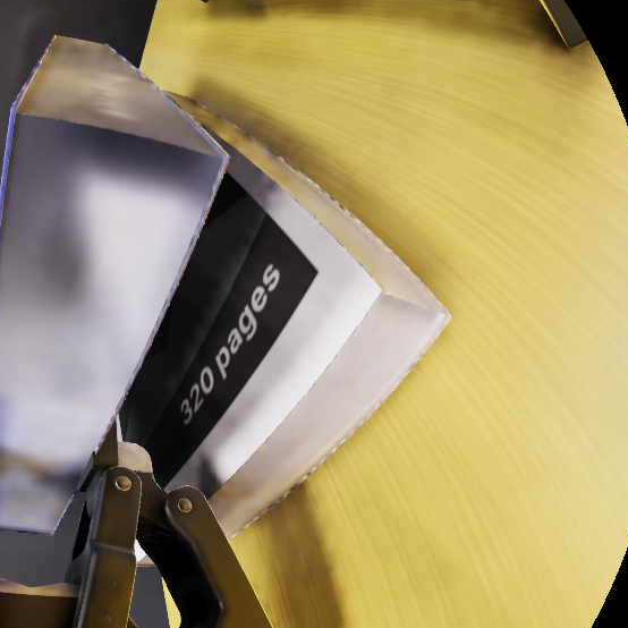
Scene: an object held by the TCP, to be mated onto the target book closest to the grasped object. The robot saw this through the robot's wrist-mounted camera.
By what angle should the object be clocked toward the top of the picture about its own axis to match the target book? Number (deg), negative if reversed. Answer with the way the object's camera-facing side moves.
+2

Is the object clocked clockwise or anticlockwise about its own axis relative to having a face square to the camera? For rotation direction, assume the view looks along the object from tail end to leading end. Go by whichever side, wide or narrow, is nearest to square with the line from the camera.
Clockwise

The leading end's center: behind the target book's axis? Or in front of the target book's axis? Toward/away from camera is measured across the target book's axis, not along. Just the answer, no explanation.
In front

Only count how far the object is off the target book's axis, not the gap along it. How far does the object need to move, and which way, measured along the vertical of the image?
15.4 mm toward the bottom

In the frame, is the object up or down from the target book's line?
It's up from the line in the frame.

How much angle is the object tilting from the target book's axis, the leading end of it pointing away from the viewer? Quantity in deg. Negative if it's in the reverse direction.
-3
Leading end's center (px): [89, 226]
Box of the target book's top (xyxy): [87, 81, 384, 567]
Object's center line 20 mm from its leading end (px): [49, 219]
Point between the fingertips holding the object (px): [39, 375]
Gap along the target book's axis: 37.4 mm
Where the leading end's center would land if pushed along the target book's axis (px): [159, 240]
